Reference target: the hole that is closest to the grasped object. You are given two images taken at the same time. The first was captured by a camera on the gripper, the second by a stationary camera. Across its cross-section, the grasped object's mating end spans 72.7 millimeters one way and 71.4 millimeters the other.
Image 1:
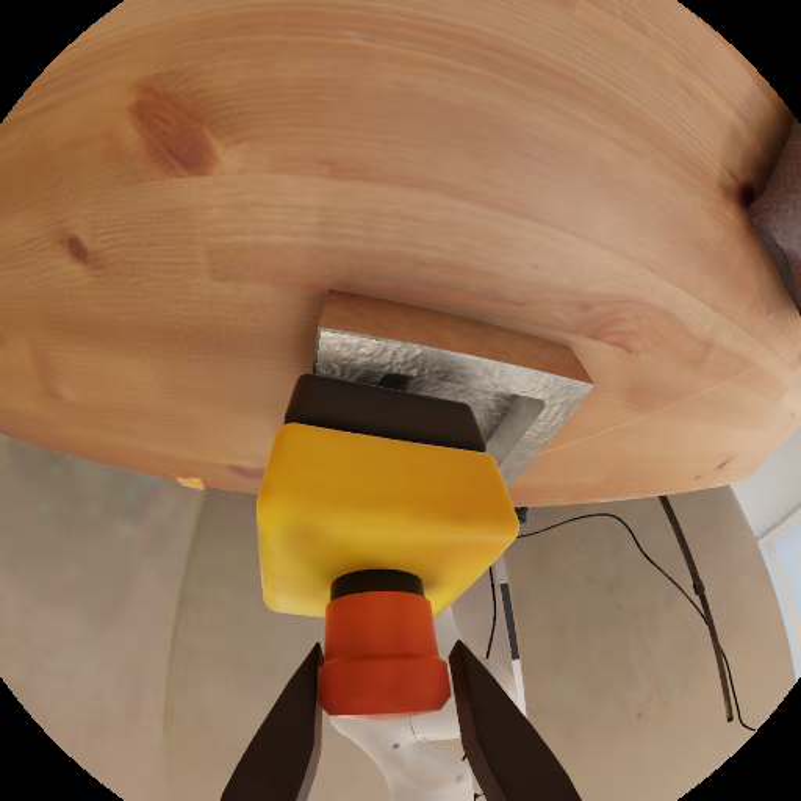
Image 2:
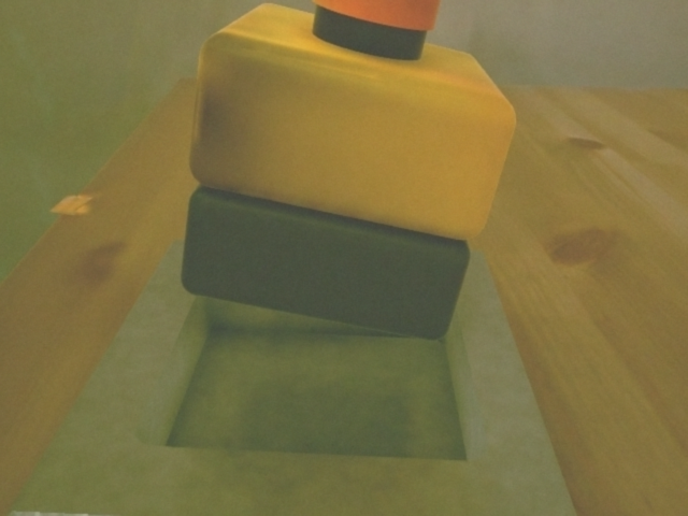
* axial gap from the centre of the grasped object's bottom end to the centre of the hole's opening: 7 mm
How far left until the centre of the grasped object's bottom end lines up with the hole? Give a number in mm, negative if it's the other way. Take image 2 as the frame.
0
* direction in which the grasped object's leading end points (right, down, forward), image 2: [-0.19, 0.89, 0.41]
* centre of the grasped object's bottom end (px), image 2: [322, 264]
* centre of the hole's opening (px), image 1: [443, 444]
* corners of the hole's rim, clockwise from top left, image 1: [382, 370], [549, 400], [480, 489], [351, 478]
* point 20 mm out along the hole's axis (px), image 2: [321, 282]
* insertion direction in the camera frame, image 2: [-0.03, 0.90, 0.45]
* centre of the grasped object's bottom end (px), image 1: [370, 450]
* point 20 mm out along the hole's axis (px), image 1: [449, 479]
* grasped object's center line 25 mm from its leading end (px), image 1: [370, 493]
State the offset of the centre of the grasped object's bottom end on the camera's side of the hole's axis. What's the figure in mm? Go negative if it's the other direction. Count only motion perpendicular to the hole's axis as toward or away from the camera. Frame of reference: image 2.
-35
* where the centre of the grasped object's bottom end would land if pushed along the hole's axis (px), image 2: [322, 284]
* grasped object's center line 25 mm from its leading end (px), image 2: [337, 187]
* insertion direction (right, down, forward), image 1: [-0.05, -0.70, 0.71]
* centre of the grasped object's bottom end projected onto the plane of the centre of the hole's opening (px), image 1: [370, 437]
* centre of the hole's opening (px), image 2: [320, 349]
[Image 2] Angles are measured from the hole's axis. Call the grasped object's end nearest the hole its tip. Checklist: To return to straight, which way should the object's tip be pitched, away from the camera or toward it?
The tip should be pitched 2° away from the camera.
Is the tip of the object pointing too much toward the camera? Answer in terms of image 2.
Yes
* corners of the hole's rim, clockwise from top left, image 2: [206, 274], [450, 283], [492, 461], [127, 445]
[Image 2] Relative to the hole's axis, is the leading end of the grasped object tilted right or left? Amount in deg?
left, 9 deg
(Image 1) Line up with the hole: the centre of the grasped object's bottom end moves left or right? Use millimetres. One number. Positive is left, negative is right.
-34
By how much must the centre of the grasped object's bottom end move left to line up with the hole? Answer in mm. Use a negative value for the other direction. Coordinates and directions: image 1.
-34
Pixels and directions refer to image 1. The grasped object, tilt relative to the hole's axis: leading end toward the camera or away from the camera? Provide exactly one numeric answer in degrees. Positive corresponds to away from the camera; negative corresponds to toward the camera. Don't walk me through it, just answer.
+9
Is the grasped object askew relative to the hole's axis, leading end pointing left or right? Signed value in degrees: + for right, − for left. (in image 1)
-1
